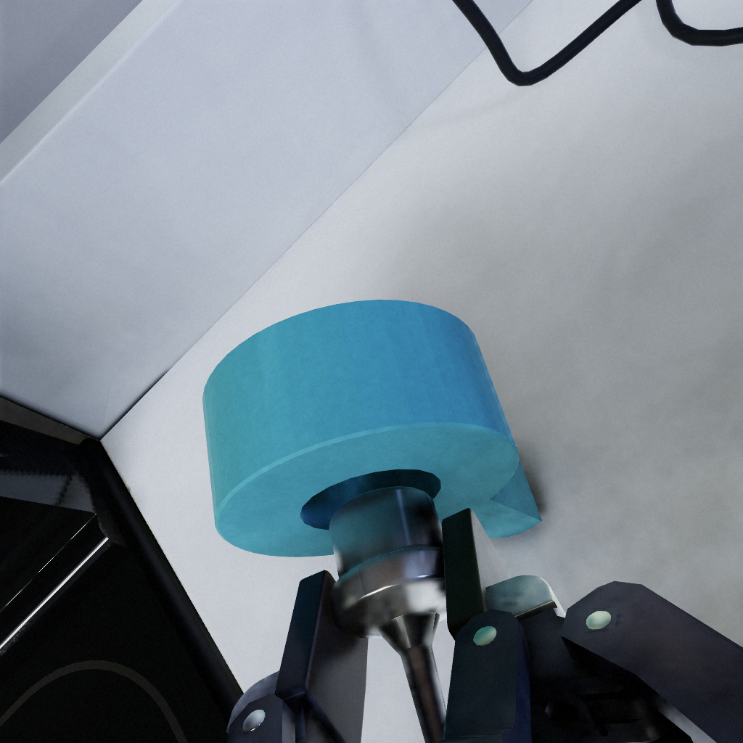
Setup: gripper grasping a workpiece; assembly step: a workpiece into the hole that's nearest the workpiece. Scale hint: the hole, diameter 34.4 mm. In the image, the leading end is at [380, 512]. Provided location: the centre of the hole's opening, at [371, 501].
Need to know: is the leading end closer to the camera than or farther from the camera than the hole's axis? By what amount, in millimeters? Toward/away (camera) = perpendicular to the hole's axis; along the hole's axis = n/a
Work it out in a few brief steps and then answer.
Leading end at [380, 512], hole at [371, 501]
Gap along the axis ≈ 2.3 mm
Pushed straight in, it lands at [378, 503]
Its miss has a component of 3.7 px farther from the camera
Scale that way ≈ 1.47 px/mm
Offset = 3.7 / 1.47 = 2.5 mm
Answer: Farther, 2.5 mm

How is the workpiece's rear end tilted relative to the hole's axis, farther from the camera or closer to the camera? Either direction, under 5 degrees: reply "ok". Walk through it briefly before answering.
If it were straight, the workpiece would be seen about 70° from end-on
It's seen about 63° from end-on
Its rear end leans 70 - 63 = 7° closer to the camera, so its leading end points farther from the camera
Answer: Closer

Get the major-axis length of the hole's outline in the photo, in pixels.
144 px

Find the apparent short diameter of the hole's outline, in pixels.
52 px

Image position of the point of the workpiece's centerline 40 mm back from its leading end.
[425, 685]

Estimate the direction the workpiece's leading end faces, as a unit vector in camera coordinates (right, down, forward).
[-0.22, -0.75, 0.62]

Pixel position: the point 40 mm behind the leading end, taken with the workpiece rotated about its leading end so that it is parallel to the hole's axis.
[423, 690]

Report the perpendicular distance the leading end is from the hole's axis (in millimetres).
3.0 mm
